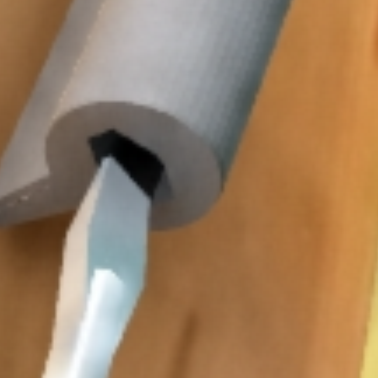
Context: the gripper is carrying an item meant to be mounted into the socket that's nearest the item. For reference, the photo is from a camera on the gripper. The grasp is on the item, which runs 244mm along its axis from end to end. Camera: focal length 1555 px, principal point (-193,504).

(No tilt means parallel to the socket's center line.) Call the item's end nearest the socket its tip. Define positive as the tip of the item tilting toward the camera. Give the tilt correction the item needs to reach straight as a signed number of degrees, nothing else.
6

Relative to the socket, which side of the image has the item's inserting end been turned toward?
Left

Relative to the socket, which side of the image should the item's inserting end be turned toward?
Right
